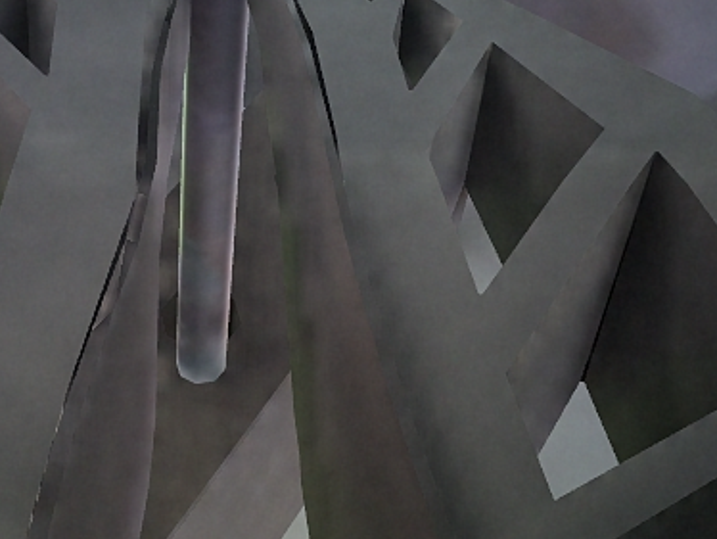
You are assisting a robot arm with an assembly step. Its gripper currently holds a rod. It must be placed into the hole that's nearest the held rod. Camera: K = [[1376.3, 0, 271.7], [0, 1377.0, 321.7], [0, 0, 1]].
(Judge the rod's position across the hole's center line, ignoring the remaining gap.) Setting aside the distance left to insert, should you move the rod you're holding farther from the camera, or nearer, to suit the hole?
Farther
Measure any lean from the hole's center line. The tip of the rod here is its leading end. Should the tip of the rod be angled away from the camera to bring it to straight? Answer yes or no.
yes
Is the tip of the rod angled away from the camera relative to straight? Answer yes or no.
no
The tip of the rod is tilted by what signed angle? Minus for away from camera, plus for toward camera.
+7°
